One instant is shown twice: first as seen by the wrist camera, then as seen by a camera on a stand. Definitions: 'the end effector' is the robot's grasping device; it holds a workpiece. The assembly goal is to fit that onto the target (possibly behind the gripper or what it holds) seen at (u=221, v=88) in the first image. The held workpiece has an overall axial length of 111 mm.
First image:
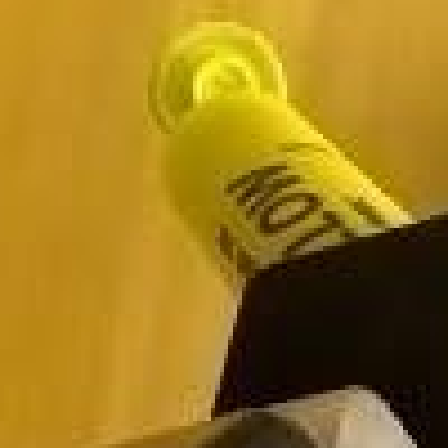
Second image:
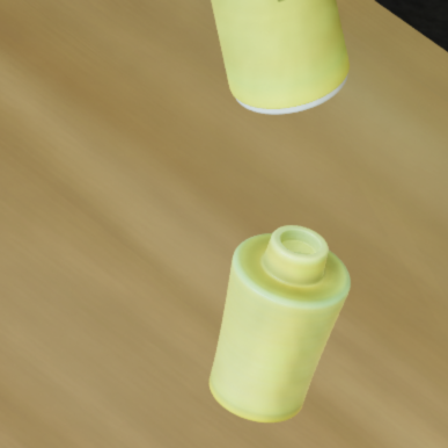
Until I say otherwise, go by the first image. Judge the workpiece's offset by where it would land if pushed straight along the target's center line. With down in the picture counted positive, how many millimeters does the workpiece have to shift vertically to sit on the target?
-10 mm
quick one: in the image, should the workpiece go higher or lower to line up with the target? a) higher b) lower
a
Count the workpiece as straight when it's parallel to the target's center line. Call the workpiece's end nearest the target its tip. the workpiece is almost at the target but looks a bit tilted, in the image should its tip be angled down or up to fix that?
its tip should be angled down.
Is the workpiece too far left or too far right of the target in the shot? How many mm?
Left, 2 mm
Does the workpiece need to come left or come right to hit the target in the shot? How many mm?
Right, 2 mm
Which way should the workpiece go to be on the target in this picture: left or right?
right
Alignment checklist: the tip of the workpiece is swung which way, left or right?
left
